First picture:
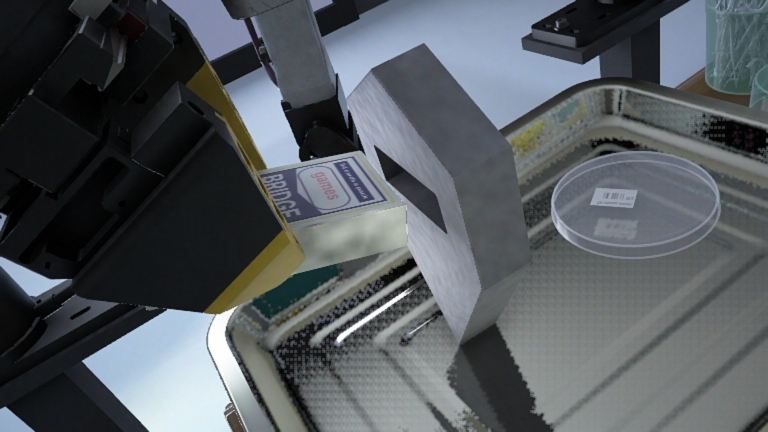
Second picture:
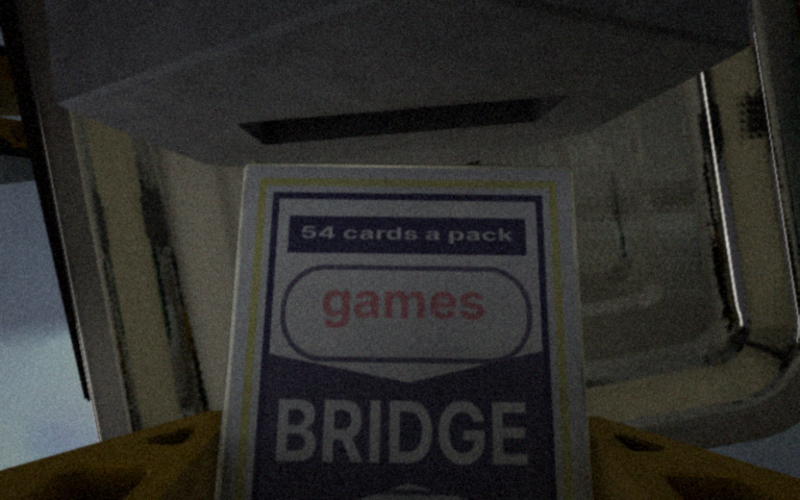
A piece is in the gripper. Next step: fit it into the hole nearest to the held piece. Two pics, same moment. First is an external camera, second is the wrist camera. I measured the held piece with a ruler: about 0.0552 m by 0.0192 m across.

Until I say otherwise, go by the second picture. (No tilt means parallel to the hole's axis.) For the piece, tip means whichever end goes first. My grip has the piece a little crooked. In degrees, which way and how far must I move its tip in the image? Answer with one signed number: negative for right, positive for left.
5°
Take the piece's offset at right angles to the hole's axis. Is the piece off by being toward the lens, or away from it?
Toward the lens, 2 mm.
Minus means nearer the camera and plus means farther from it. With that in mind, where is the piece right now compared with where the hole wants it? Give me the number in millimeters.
-2 mm
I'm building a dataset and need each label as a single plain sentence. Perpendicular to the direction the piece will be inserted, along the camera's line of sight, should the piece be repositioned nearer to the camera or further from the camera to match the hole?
It should be repositioned further from the camera.
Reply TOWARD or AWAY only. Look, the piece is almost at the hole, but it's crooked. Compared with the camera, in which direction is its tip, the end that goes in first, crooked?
AWAY
